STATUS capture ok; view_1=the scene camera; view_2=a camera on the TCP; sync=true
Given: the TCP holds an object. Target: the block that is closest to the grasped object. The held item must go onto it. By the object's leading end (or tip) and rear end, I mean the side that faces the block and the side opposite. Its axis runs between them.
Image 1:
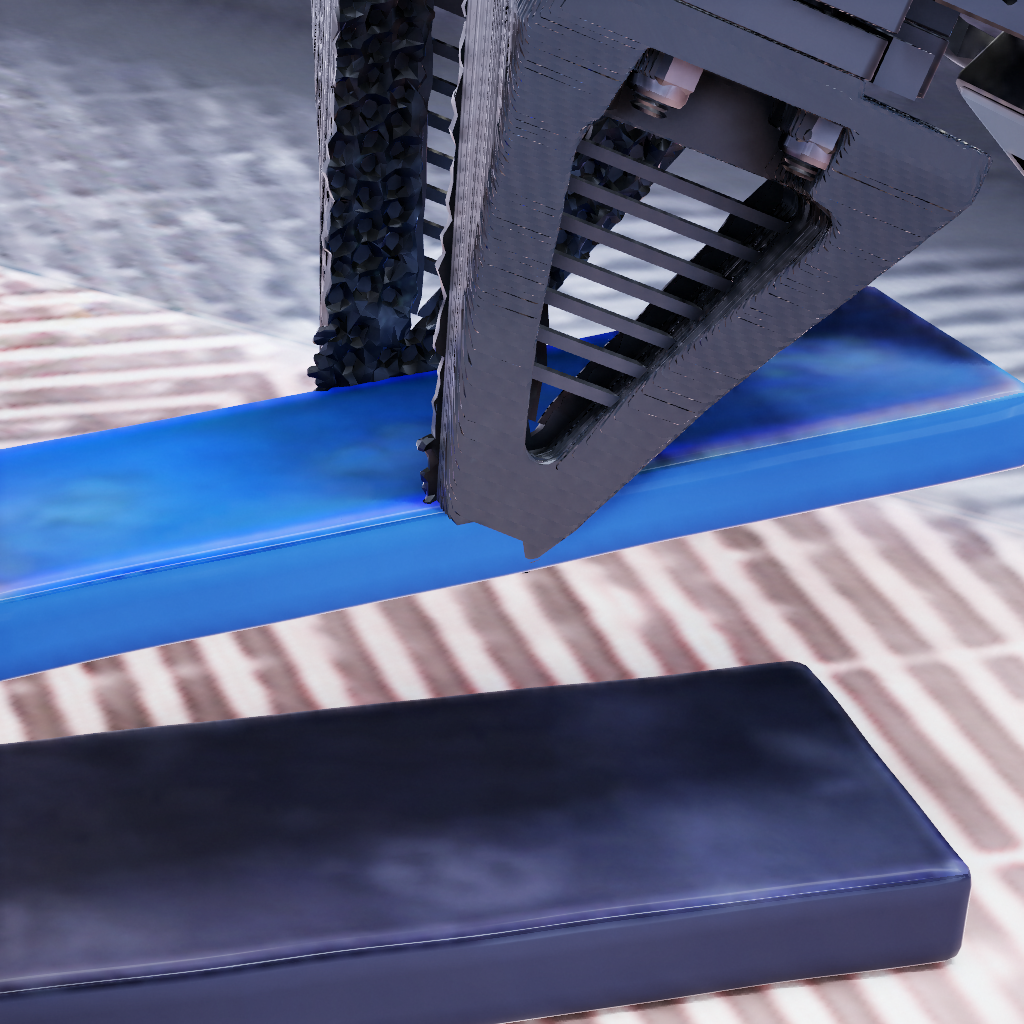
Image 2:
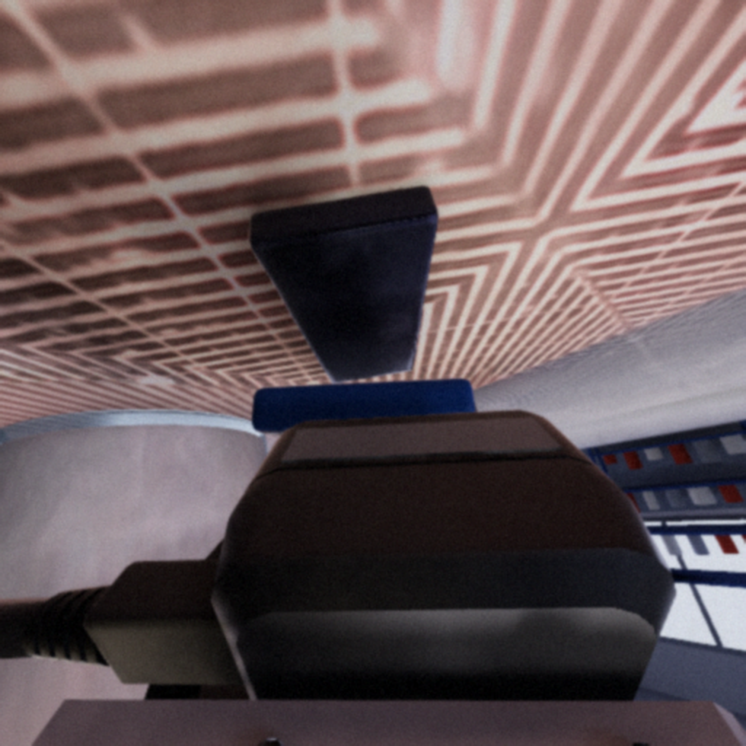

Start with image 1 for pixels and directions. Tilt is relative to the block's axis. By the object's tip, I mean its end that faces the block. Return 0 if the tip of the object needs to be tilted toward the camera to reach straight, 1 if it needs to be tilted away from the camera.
1
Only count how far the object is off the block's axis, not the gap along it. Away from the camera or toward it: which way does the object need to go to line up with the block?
toward
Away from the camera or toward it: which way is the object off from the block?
away
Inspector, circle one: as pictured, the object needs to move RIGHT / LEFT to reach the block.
Left
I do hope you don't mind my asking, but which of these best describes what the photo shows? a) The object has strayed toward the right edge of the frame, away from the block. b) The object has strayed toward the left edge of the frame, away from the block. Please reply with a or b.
a
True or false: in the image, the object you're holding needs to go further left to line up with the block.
True
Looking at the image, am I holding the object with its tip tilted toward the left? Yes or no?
No
